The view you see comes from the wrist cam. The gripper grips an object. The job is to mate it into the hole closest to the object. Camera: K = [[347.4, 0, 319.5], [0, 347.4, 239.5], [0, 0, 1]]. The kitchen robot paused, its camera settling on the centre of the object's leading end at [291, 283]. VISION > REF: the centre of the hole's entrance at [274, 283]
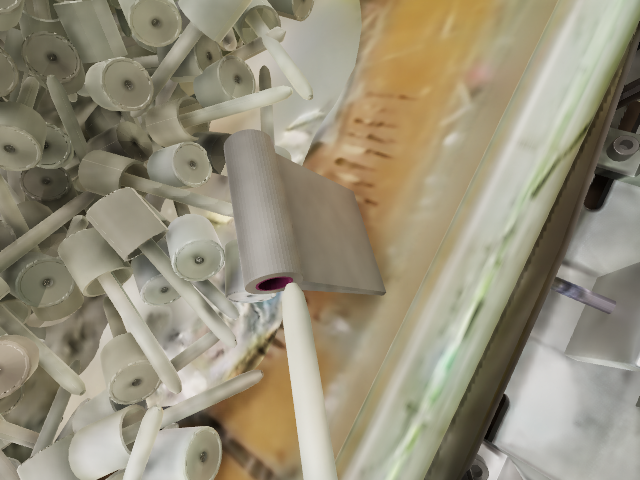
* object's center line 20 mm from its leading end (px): [305, 375]
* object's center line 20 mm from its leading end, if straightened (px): [310, 375]
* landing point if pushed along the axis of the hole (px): [288, 272]
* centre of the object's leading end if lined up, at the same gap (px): [276, 294]
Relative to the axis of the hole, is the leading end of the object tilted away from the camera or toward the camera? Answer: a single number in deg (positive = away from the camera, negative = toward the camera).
+3.4
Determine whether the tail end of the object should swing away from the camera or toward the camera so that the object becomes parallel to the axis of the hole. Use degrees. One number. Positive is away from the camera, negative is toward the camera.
+3.4
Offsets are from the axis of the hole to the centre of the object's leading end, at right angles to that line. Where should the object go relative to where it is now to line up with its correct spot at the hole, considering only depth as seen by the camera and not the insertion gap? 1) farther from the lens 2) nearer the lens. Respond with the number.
1
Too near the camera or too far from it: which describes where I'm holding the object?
Too near the camera.
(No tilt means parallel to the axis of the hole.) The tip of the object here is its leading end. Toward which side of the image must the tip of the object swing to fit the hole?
Left
